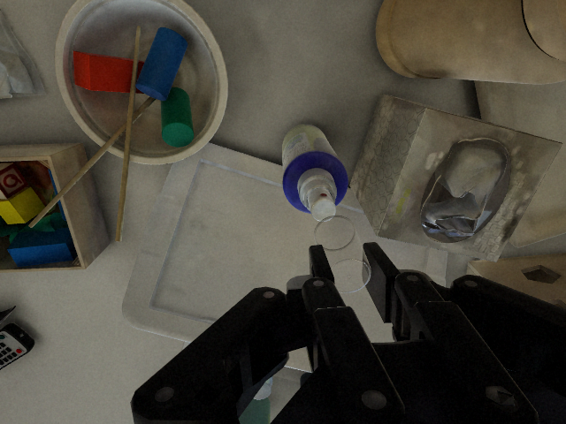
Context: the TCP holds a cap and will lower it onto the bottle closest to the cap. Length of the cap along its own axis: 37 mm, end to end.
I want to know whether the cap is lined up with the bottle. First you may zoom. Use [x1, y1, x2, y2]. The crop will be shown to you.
[280, 150, 420, 290]
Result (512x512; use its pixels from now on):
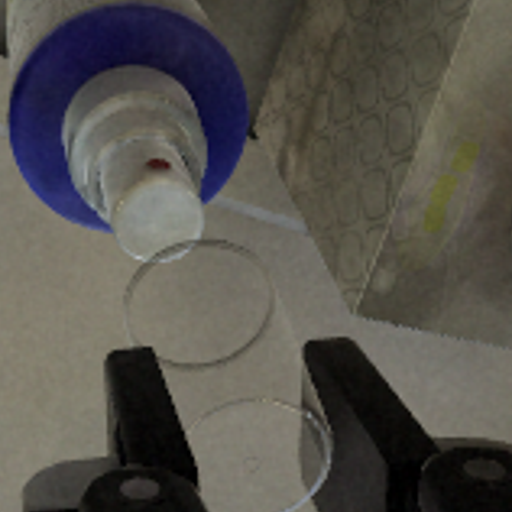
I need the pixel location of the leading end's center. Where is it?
(198, 305)
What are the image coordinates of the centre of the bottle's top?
(158, 222)
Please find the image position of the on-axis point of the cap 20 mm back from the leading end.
(224, 384)
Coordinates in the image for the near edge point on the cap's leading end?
(179, 242)
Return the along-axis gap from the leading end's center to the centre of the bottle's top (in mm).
30
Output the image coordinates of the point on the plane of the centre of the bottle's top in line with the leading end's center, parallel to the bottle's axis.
(174, 228)
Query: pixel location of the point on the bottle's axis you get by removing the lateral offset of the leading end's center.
(181, 298)
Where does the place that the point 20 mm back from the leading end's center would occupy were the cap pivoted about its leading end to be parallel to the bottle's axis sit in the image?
(220, 372)
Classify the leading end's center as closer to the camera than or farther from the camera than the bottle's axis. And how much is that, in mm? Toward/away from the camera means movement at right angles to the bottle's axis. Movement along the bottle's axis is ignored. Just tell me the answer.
2 mm farther
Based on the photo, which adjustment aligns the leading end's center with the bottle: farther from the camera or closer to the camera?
Closer
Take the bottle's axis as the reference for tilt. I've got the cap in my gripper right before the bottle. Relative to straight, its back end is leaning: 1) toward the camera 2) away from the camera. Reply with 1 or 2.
2
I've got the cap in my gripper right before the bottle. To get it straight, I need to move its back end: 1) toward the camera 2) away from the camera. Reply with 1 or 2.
1
